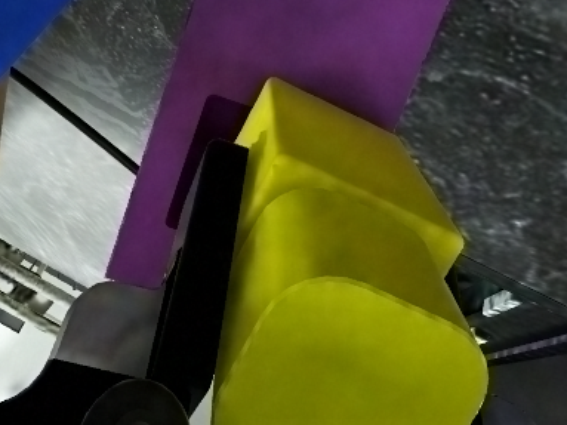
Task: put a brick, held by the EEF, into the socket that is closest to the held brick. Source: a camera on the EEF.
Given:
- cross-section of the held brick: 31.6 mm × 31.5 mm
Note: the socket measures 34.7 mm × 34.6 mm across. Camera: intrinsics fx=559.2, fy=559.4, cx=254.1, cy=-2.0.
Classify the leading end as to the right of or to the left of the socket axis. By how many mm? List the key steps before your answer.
Leading end at (302, 168), socket at (257, 184)
Gap along the axis ≈ 4.7 mm
Pushed straight in, it lands at (300, 158)
Its miss has a component of 43.9 px to the right
Scale that way ≈ 4.43 px/mm
Offset = 43.9 / 4.43 = 9.9 mm
Answer: Right, 9.9 mm
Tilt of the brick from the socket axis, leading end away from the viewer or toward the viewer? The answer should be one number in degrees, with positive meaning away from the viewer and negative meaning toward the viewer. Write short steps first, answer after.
If it were straight, the brick would be seen about 29° from end-on
It's seen about 27° from end-on
Its tail end leans 29 - 27 = 2° toward the viewer, so its leading end points away from the viewer
Answer: 2
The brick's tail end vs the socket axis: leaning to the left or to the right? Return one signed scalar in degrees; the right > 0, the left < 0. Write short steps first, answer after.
Leading end at (302, 168)
50 mm back along its center line: (338, 349)
If it were straight, that would be at (323, 364)
The difference has a component of 15.8 px to the right
At about 7.83 px/mm, that's 15.8 / 7.83 = 2.0 mm
Its tail end leans asin(2.0 / 50) = 2° that way, so its leading end points to the left
Answer: 2
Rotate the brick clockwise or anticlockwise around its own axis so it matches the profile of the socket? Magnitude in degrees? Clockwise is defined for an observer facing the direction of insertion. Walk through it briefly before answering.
Across its leading end, its midline runs from (236, 138) to (366, 198)
Matched to the socket, that would run from (232, 147) to (370, 190)
So it's rolled about 8° clockwise
Answer: Anticlockwise, 8°
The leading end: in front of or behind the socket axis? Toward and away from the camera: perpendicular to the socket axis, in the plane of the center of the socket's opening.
In front
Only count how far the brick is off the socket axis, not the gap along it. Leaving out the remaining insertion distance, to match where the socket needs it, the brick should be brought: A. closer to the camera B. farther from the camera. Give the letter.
B
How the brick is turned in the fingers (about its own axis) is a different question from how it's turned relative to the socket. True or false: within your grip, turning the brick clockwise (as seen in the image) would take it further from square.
True
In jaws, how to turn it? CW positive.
-6°
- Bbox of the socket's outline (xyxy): [163, 92, 356, 270]
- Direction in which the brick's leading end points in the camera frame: [-0.01, -0.16, 0.99]
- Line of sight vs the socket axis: 30°
